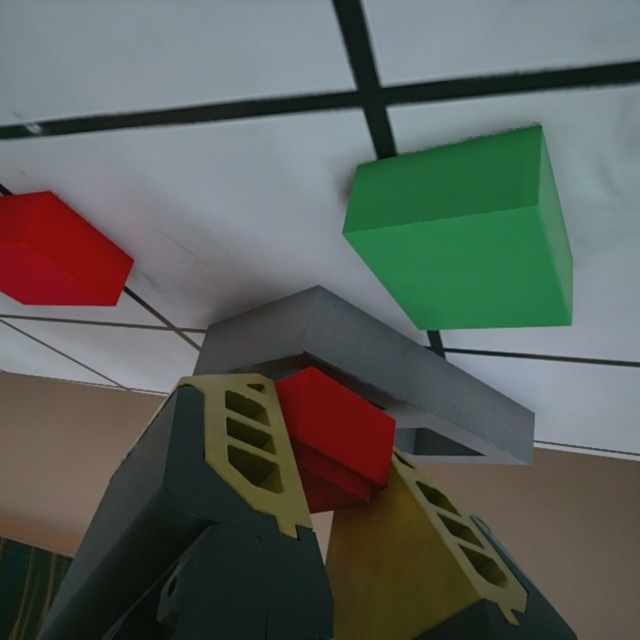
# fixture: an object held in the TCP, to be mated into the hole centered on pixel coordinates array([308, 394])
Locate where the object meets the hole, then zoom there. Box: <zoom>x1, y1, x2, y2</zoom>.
<zoom>180, 140, 550, 510</zoom>
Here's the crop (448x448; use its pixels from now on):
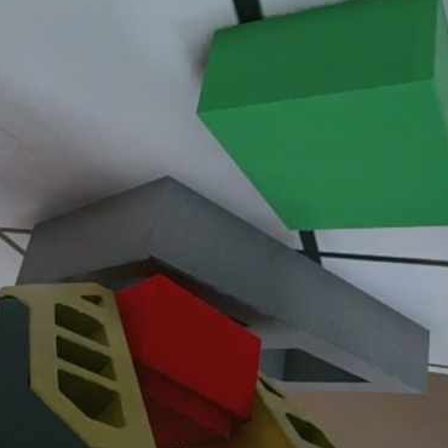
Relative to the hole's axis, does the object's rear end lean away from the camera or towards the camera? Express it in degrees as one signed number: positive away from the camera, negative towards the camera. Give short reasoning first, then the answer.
If it were straight, the object would be seen about 76° from end-on
It's seen about 63° from end-on
Its rear end leans 76 - 63 = 13° towards the camera, so its leading end points away from the camera
So: -13
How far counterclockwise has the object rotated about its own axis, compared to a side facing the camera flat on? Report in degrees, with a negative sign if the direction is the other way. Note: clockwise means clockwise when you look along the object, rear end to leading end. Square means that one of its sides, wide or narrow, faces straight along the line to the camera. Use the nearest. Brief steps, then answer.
Across its leading end, its midline runs from [113, 293] to [214, 353]
Square to the camera, that would run from [100, 310] to [233, 340]
So it's rolled about 36° clockwise
So: -36
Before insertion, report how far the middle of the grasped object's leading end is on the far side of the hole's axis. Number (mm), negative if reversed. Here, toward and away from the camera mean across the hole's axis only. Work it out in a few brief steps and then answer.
Leading end at [166, 325], hole at [156, 308]
Gap along the axis ≈ 9.3 mm
Pushed straight in, it lands at [174, 287]
Its miss has a component of 24.5 px towards the camera
Scale that way ≈ 1.1 px/mm
Offset = 24.5 / 1.1 = 22.3 mm
So: -22.3
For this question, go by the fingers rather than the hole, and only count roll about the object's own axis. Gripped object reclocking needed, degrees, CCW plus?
+8°
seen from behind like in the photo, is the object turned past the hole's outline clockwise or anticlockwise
anticlockwise
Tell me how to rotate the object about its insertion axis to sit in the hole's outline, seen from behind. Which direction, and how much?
Clockwise, 2 degrees
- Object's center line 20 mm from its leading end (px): [148, 408]
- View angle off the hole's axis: 75°
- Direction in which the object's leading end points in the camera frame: [0.19, -0.78, 0.59]
